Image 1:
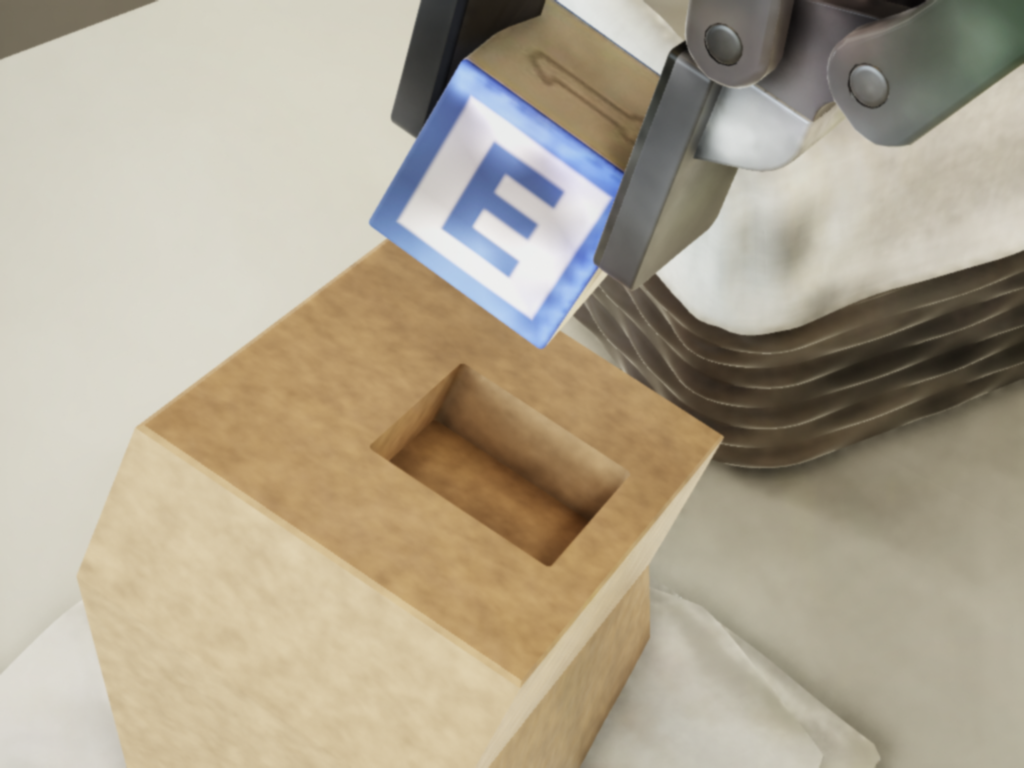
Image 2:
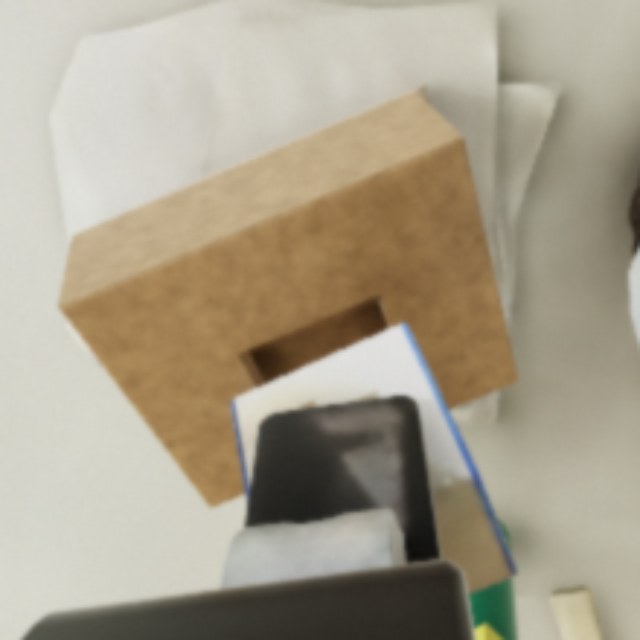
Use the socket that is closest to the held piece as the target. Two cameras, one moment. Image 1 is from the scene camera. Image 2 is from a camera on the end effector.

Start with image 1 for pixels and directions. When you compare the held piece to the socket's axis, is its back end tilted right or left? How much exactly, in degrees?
right, 5°
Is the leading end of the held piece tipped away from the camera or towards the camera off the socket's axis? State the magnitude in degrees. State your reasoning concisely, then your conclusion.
Leading end at (494, 246)
20 mm back along its center line: (560, 142)
If it were straight, that would be at (549, 133)
The difference has a component of 2.4 px towards the camera
At about 3.38 px/mm, that's 2.4 / 3.38 = 0.7 mm
Its back end leans asin(0.7 / 20) = 2° that way, so its leading end points away from the camera
Final answer: away, 2°
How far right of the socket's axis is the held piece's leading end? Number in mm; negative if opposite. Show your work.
Leading end at (494, 246), socket at (503, 460)
Gap along the axis ≈ 29.2 mm
Pushed straight in, it lands at (421, 397)
Its miss has a component of 101.9 px left
Scale that way ≈ 6.73 px/mm
Offset = 101.9 / 6.73 = 15.1 mm
Final answer: -15.1
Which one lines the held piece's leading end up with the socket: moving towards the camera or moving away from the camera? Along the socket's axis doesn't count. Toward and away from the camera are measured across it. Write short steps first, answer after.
Image 1: leading end at (494, 246), socket at (503, 460)
Image 2: leading end at (348, 415), socket at (333, 378)
Let g be the gap along the axis, d the offset away from image 1's camera, and s the offset to the right in image 1
s ≈ -15.1 mm
In image 1 it looks 26.4 mm out along the axis: 0.82 g + 0.58 d + 0.02 s = 26.4
In image 2 it looks 0.4 mm across the axis (right is positive): 0.96 d + 0.28 s = 0.4
Solving: g = 29.2 mm, d = 4.8 mm
Final answer: towards
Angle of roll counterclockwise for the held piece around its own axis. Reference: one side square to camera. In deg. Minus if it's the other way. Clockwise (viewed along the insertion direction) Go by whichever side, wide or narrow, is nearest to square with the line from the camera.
-7
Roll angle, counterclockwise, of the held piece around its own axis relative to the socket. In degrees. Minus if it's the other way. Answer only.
+3
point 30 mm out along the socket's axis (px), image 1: (584, 305)
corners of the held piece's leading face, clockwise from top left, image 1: (364, 225), (452, 147), (615, 266), (540, 353)
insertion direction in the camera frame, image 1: [-0.38, 0.74, 0.55]
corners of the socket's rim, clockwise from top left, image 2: (237, 354), (380, 294), (418, 399), (293, 451)
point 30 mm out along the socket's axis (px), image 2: (368, 479)
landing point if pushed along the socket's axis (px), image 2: (316, 320)
